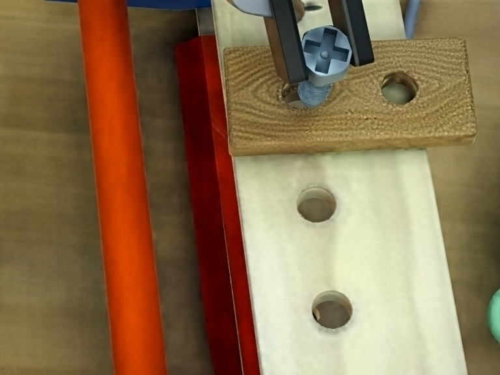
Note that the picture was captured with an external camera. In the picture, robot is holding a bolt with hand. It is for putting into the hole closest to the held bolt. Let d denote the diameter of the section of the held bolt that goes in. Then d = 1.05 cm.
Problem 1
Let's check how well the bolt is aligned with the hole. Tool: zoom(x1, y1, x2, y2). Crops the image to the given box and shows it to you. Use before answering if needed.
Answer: zoom(240, 10, 400, 170)
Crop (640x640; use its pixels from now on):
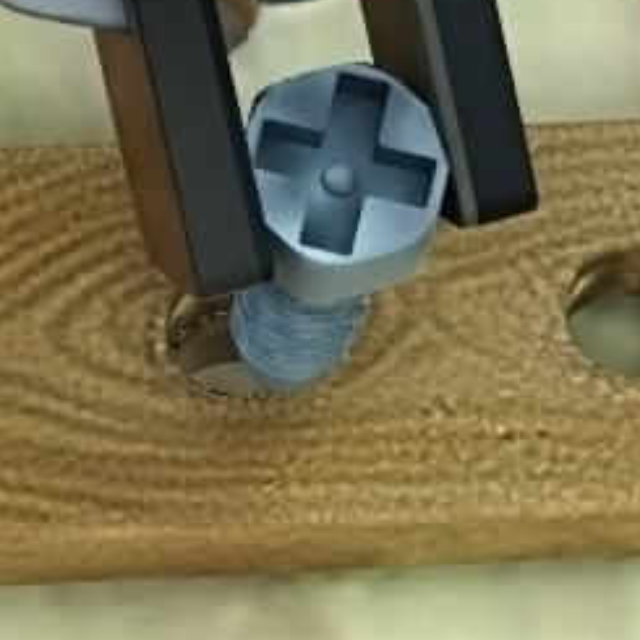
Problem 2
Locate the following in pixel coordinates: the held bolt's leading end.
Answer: (285, 350)
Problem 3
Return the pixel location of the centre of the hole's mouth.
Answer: (238, 327)
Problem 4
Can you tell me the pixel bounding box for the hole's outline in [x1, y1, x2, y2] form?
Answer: [164, 262, 310, 392]
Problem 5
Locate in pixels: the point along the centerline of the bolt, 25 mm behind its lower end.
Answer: (312, 264)
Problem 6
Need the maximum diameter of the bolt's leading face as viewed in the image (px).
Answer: 94
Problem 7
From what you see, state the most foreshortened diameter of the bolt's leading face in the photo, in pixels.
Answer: 89
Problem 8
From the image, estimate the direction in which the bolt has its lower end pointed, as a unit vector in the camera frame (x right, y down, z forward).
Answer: [-0.06, 0.24, 0.97]
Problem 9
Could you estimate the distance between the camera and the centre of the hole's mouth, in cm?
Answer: 63.1 cm
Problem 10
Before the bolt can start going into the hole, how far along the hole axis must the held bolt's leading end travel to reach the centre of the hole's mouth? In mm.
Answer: 4.6 mm
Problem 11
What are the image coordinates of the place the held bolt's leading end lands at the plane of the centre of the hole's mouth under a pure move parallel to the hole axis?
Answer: (282, 373)
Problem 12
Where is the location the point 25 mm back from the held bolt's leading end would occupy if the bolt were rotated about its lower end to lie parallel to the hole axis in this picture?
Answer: (301, 218)
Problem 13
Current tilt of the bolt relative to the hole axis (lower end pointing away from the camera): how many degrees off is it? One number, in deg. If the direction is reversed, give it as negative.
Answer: 10
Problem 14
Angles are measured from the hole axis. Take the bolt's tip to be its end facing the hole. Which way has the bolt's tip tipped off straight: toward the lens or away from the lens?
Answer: Away from the lens, by 10°.
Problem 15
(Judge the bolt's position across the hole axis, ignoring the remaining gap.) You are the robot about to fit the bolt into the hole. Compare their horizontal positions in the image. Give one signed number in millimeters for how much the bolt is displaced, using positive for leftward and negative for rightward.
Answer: -4.4 mm
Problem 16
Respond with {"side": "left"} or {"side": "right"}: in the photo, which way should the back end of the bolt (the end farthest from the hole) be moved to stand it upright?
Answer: {"side": "left"}
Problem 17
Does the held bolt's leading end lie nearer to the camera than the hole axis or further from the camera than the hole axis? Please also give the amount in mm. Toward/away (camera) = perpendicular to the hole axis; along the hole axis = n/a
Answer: 4.2 mm nearer
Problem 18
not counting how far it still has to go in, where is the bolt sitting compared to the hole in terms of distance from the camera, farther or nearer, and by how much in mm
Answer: nearer, 4.2 mm
